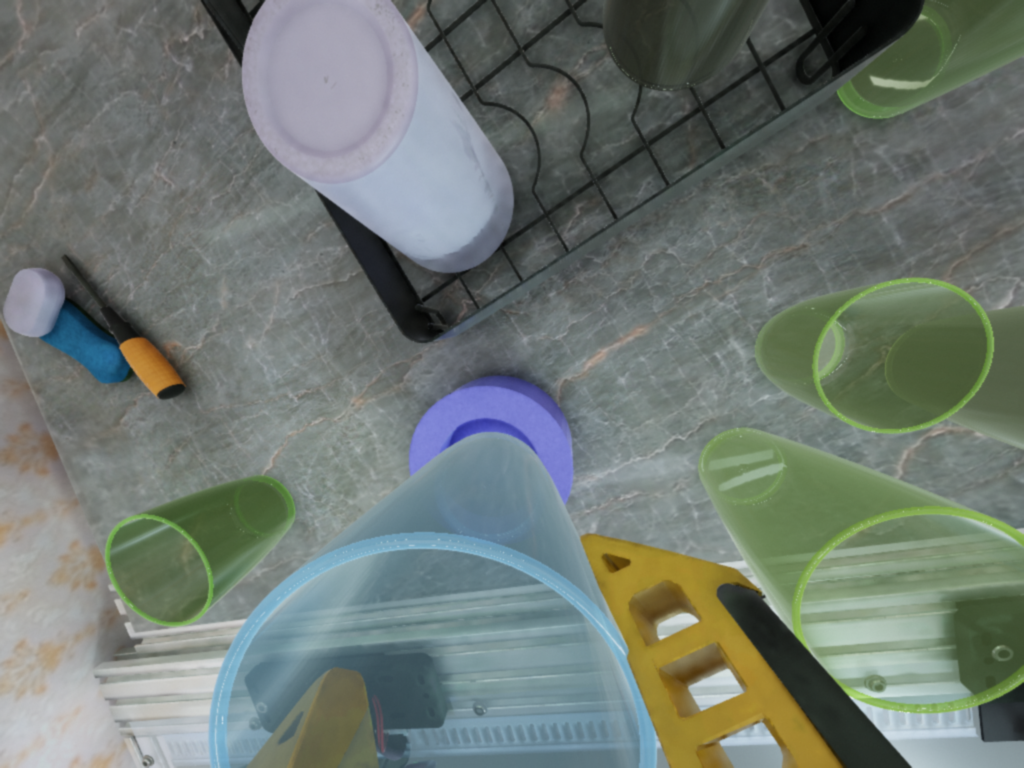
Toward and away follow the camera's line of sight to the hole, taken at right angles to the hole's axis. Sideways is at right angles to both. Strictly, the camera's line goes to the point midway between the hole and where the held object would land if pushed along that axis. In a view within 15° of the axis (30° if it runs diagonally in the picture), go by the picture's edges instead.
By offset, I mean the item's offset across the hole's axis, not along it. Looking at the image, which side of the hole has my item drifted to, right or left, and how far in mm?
Right, 6.7 mm
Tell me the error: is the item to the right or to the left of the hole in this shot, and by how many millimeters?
To the right, 6.7 millimeters
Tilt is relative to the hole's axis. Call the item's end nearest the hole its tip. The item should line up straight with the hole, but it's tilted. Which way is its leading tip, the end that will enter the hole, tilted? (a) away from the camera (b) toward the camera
a
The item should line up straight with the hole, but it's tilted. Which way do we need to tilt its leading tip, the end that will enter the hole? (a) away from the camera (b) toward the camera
b
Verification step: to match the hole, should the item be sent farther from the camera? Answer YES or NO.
YES
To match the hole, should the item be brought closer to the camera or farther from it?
Farther
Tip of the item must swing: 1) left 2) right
2
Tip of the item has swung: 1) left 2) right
1
